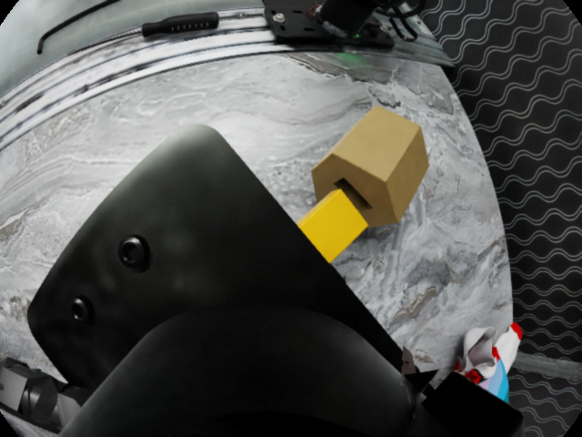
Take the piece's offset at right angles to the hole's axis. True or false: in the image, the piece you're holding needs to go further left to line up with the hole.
True
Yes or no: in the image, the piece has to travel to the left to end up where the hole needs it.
Yes
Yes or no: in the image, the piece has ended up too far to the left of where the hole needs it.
No
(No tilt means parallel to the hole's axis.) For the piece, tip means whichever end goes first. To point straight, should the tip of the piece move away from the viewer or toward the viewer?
away
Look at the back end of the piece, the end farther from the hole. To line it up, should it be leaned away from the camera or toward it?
Toward it
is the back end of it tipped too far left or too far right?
left
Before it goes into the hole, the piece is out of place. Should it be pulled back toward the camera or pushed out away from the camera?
Pushed out
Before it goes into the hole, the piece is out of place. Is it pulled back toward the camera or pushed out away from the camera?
Pulled back
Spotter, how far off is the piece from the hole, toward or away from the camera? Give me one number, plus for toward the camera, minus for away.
+16.2 mm
